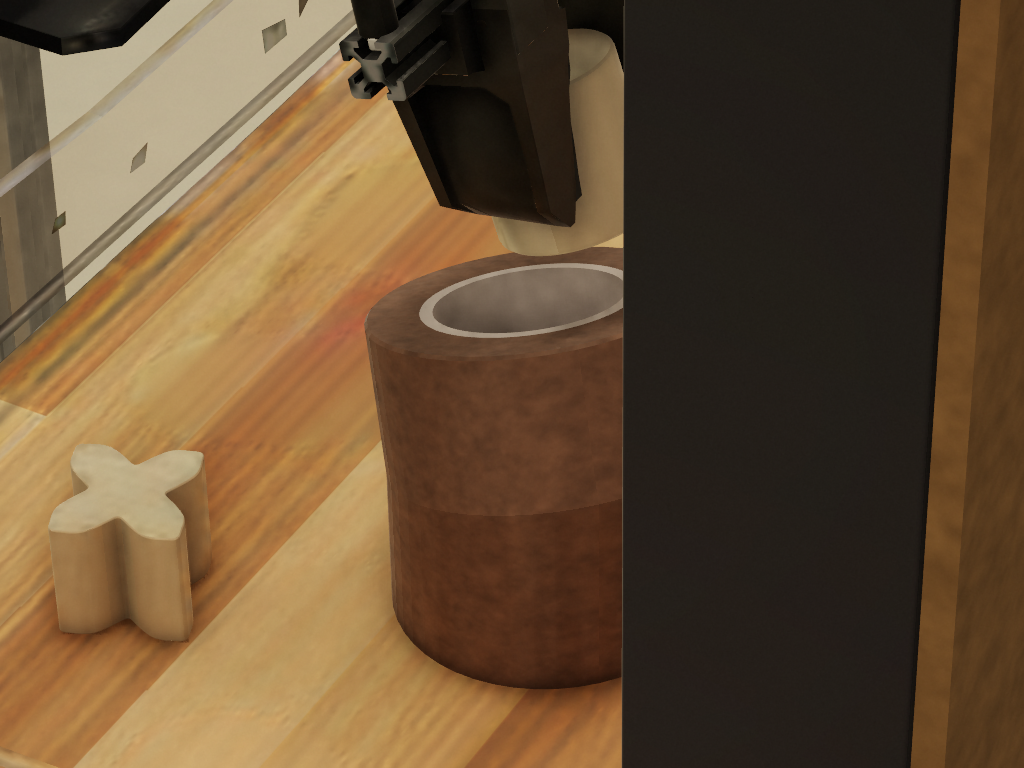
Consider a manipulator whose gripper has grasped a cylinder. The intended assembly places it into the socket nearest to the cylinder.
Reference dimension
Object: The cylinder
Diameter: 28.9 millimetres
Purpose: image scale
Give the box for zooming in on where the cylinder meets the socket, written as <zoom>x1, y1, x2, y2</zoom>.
<zoom>320, 0, 840, 520</zoom>
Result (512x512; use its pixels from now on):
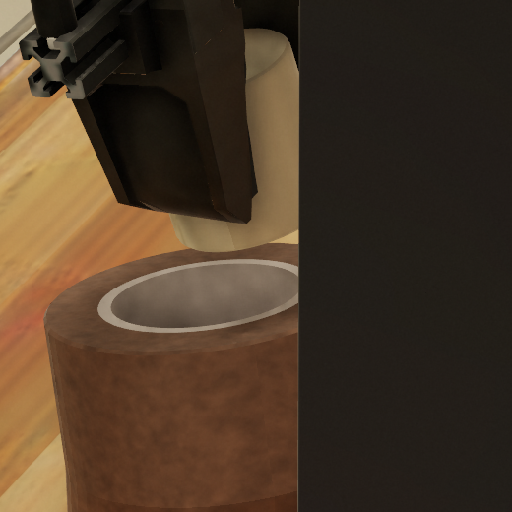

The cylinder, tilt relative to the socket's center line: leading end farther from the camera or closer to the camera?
farther

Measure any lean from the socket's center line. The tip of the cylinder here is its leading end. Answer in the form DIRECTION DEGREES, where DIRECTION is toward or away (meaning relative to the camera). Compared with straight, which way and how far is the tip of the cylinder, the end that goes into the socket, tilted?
away 6.2

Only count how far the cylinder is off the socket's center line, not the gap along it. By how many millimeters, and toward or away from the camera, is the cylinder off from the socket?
8 mm toward the camera.

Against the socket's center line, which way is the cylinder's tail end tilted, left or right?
left
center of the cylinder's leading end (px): x=255, y=214
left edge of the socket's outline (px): x=110, y=307
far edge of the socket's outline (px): x=202, y=265
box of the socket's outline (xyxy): [110, 263, 301, 327]
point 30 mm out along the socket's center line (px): x=184, y=134
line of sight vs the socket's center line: 71.9°
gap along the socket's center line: 16 mm
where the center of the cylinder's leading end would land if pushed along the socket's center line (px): x=267, y=300
